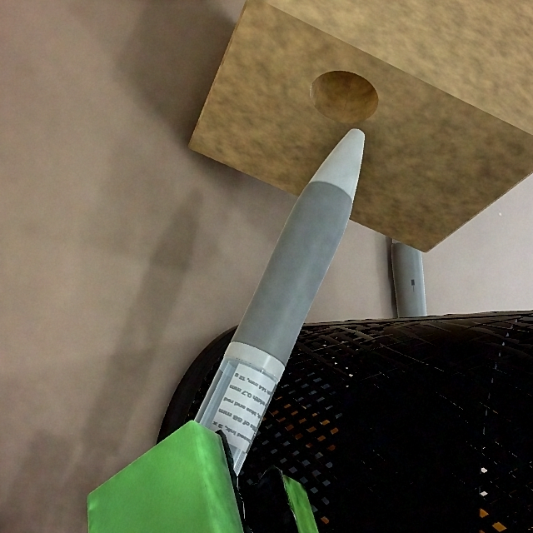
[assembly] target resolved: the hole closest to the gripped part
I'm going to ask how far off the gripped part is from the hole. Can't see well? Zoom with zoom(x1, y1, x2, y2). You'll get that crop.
zoom(250, 0, 510, 260)
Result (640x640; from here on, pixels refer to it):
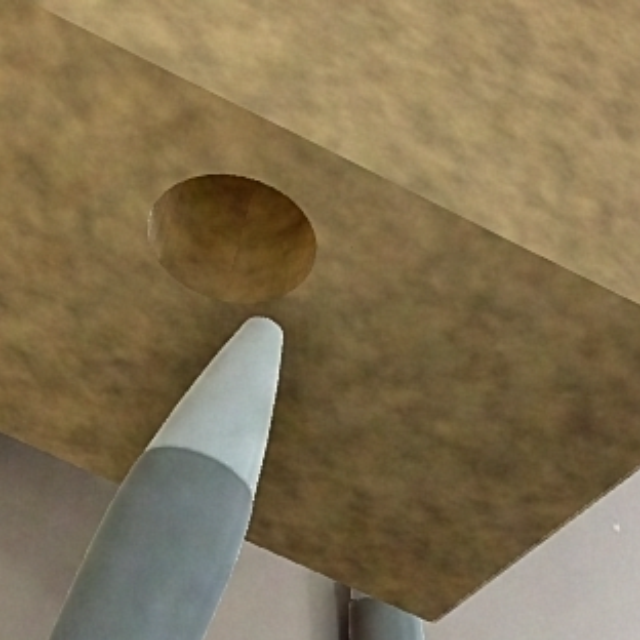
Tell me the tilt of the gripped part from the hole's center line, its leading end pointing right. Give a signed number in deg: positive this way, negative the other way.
8
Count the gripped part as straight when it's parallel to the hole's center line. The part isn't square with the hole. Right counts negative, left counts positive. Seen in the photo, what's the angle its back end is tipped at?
8°
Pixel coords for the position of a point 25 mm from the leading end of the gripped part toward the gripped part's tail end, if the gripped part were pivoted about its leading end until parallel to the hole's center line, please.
(201, 574)
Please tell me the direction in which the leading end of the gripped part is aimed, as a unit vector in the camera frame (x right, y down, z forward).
[0.40, -0.85, 0.34]
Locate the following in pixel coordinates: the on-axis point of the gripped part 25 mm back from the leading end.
(150, 580)
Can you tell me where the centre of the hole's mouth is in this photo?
(231, 241)
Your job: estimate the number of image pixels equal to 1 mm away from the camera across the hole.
8.9
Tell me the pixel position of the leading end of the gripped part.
(264, 328)
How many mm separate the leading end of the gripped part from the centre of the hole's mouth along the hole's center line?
5.2 mm
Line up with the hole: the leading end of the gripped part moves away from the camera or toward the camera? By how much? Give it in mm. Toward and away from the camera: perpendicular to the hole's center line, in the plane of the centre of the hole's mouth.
Toward, 3.4 mm
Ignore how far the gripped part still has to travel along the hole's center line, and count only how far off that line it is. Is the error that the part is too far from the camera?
Yes
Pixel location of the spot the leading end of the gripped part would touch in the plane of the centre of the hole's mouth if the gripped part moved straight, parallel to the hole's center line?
(276, 283)
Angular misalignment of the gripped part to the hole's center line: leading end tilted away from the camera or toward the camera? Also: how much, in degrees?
Toward, 8 degrees
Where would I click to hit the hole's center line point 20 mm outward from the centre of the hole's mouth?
(178, 427)
